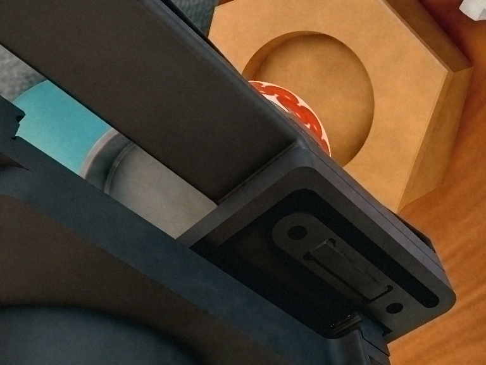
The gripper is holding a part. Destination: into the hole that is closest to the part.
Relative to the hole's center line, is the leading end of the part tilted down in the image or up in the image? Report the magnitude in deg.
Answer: up, 8.4°

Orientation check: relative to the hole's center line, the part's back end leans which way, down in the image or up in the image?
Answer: down

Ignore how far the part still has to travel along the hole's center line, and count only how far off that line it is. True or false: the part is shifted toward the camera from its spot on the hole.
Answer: False

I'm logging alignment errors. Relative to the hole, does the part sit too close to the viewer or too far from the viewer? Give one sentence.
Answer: It sits too far from the viewer.

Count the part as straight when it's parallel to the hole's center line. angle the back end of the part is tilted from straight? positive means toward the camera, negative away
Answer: +7.8°

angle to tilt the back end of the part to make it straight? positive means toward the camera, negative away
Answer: -7.8°

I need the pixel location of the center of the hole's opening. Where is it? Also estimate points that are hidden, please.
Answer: (300, 106)

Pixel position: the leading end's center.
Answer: (254, 158)

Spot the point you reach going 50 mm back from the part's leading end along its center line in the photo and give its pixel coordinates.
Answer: (214, 193)

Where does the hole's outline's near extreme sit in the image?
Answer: (373, 92)

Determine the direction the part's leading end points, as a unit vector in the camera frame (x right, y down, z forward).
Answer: [0.29, -0.27, 0.92]

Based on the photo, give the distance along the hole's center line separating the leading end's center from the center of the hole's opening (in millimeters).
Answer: 31.7 mm

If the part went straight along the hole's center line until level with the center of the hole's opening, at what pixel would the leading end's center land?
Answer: (282, 151)
